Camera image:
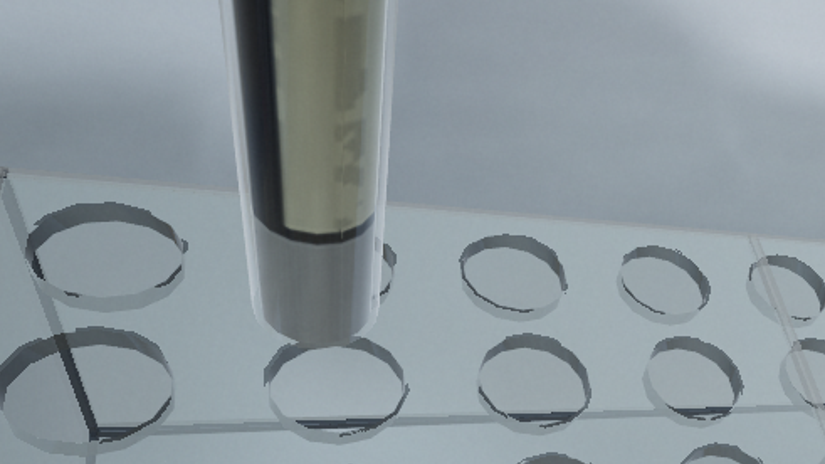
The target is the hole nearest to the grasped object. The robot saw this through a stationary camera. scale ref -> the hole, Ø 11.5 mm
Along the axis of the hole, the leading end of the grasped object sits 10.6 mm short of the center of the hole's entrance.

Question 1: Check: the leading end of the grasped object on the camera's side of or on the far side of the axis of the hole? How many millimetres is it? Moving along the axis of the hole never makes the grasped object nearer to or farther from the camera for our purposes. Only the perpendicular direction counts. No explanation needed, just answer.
0.6 mm to the far side
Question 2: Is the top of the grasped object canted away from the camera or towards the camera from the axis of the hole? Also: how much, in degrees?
0.5 deg away
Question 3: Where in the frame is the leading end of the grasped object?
(317, 306)
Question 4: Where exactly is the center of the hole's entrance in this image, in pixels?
(338, 381)
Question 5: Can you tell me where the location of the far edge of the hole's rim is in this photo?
(337, 333)
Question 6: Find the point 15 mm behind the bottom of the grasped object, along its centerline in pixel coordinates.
(314, 172)
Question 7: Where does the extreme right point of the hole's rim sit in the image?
(405, 381)
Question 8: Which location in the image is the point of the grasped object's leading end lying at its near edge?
(317, 350)
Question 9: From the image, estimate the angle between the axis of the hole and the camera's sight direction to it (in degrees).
35.2
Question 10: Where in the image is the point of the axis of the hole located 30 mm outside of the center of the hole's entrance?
(338, 134)
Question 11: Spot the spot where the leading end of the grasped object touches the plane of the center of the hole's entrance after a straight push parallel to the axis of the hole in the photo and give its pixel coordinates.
(319, 377)
